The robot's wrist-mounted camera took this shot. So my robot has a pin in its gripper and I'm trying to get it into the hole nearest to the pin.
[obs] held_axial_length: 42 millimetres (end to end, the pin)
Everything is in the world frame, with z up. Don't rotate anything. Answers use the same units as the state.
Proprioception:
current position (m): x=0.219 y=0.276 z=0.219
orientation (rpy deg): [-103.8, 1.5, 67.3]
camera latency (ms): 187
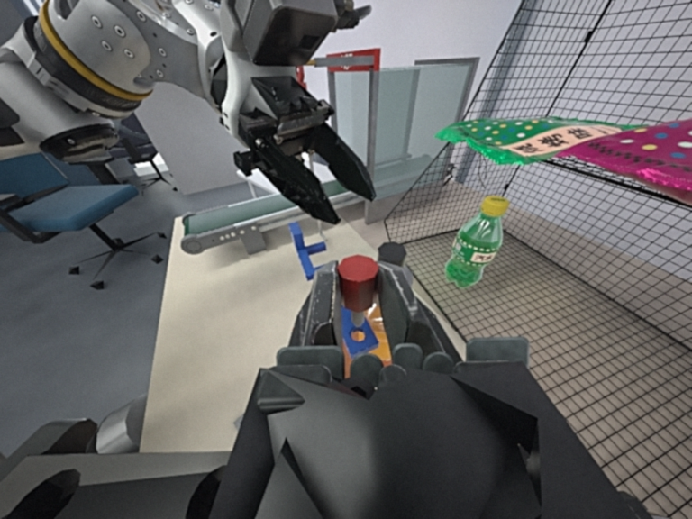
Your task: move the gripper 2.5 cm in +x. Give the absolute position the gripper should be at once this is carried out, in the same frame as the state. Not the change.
x=0.244 y=0.276 z=0.219
